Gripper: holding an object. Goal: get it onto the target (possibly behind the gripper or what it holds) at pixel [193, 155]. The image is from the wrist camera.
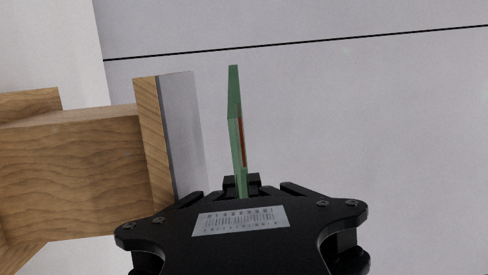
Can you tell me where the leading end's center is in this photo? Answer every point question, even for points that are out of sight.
[235, 153]

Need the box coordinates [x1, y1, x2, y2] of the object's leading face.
[227, 65, 245, 267]

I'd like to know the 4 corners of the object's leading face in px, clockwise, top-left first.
[228, 65], [240, 170], [245, 267], [227, 118]

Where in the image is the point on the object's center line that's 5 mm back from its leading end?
[243, 152]

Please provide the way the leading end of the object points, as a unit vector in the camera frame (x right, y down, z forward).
[-1.00, 0.10, -0.01]

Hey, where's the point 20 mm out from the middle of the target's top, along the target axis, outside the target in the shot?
[223, 152]

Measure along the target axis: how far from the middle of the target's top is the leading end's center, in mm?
28.5 mm

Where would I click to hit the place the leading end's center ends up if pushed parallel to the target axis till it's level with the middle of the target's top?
[193, 157]

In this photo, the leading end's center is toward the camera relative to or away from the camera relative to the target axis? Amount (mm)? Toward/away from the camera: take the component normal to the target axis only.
Unclear from this view: somewhere between 14.0 mm toward and 4.0 mm away. I'd look again from closer, or from another side.

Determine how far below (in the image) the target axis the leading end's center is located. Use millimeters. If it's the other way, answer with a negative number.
1.5

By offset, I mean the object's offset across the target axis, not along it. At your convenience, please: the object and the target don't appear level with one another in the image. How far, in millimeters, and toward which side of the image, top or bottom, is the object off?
Toward the bottom, 1.5 mm

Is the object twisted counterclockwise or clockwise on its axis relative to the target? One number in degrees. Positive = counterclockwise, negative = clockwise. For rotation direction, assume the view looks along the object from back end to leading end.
13

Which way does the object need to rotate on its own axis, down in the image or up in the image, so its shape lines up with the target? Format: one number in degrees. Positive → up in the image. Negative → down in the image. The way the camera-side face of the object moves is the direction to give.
13

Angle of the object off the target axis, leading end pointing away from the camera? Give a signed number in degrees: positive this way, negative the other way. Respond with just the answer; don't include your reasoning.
1

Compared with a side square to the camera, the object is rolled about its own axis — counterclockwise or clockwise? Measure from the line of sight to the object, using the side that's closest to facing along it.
counterclockwise
